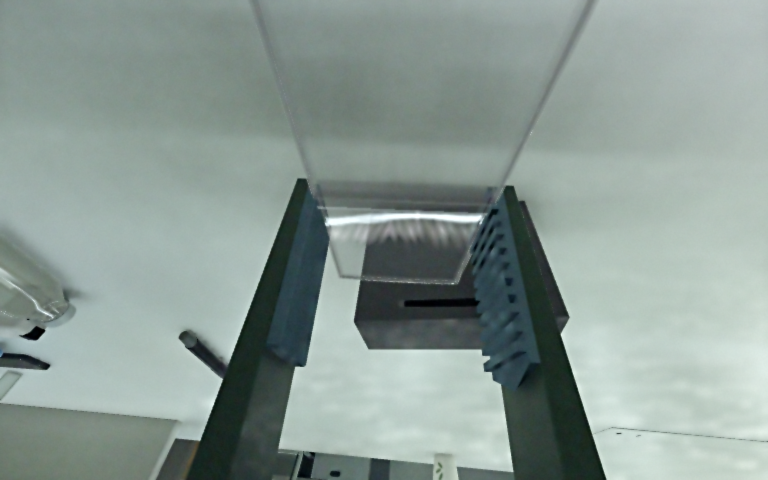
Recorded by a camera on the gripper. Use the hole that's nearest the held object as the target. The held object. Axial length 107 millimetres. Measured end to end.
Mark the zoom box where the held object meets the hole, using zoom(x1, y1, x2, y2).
zoom(230, 0, 660, 430)
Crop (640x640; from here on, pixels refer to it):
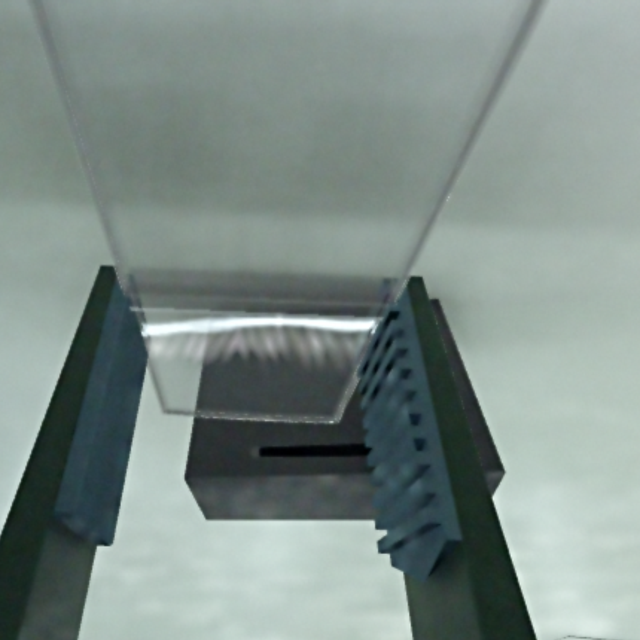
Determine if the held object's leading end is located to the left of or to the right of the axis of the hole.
left
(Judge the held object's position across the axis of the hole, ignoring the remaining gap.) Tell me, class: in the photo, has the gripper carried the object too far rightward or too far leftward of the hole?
It has carried it too far leftward.
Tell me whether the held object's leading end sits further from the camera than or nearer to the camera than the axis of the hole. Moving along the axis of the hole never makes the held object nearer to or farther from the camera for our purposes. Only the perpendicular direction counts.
further
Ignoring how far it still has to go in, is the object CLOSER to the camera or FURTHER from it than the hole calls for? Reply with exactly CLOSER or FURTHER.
FURTHER
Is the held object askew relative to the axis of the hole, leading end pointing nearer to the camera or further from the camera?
further
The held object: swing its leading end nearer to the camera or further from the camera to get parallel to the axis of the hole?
nearer
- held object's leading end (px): (249, 417)
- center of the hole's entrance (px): (352, 450)
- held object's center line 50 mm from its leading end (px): (257, 313)
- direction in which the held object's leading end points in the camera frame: [0.01, 0.52, 0.86]
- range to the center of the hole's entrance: 13.0 cm
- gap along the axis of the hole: 8.1 mm
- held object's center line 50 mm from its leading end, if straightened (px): (212, 278)
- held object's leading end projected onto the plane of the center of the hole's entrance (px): (253, 433)
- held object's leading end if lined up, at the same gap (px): (352, 434)
